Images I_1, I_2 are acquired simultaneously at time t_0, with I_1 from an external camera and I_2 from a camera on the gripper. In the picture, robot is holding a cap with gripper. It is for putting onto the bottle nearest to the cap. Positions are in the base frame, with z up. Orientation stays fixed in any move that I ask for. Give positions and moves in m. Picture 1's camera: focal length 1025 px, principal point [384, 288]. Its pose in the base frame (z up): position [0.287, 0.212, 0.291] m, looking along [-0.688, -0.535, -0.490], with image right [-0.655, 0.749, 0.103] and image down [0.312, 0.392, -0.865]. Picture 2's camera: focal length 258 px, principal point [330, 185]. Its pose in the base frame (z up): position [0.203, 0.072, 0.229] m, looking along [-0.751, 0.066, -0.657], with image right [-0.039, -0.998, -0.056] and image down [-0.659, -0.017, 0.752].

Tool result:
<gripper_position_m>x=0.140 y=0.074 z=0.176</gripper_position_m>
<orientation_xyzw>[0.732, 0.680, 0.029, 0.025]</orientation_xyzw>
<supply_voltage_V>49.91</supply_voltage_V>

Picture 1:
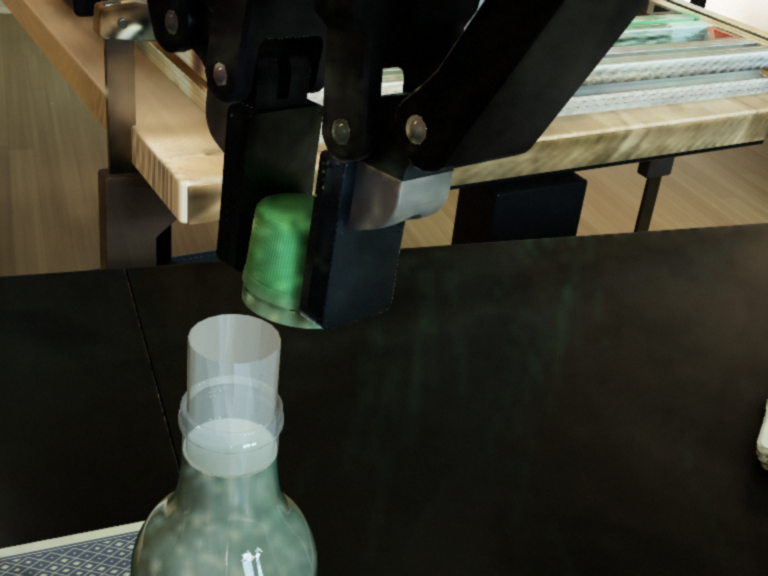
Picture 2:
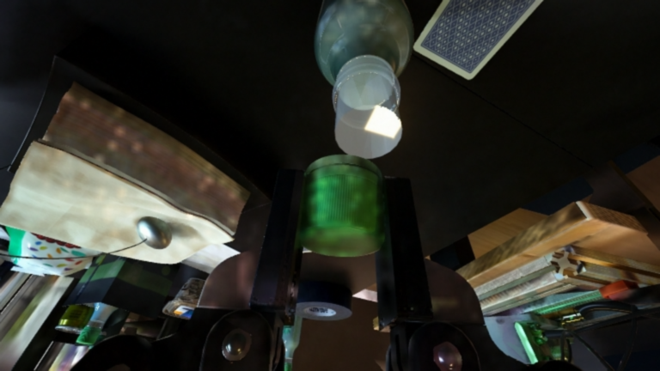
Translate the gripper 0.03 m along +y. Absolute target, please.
x=0.140 y=0.104 z=0.176
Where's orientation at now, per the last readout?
[0.732, 0.680, 0.029, 0.025]
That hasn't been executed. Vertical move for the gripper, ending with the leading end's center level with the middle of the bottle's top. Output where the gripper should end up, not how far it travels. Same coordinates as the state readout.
x=0.140 y=0.074 z=0.168
